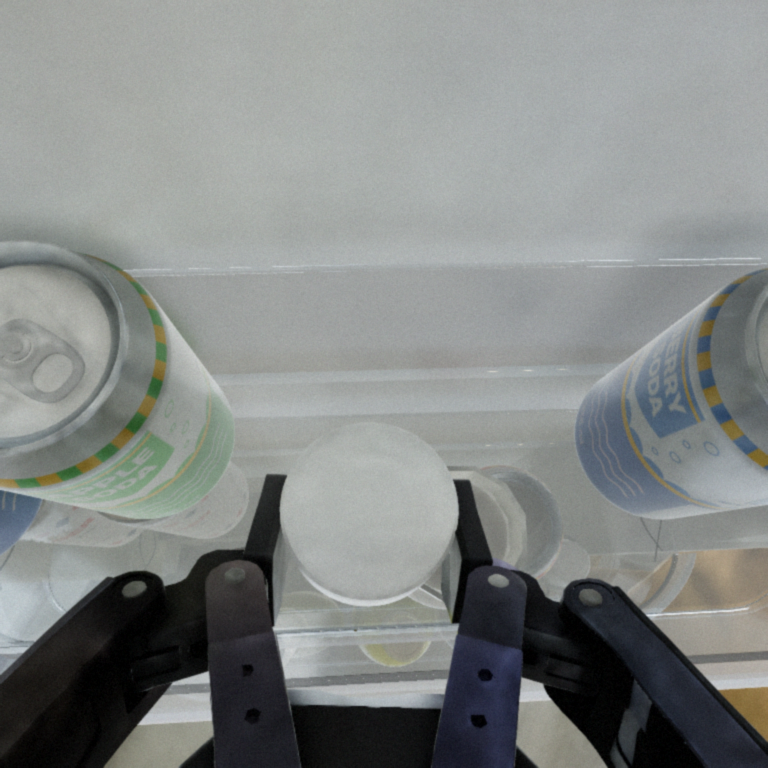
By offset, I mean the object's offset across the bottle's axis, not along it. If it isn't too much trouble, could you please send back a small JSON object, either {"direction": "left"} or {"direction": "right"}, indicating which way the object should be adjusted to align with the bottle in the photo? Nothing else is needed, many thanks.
{"direction": "right"}
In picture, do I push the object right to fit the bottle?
Yes
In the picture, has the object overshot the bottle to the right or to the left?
It has overshot to the left.
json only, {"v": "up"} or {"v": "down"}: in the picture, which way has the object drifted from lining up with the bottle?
{"v": "up"}
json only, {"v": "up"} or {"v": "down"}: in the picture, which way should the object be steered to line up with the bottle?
{"v": "down"}
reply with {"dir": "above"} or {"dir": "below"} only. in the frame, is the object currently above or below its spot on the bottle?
{"dir": "above"}
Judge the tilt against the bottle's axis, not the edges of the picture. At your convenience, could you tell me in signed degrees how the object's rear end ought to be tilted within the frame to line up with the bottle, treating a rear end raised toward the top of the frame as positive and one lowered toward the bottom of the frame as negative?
-5.9°
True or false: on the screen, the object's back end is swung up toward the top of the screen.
True
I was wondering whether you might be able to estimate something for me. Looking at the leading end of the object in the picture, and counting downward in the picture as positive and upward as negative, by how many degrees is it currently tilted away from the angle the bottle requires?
+5.9°
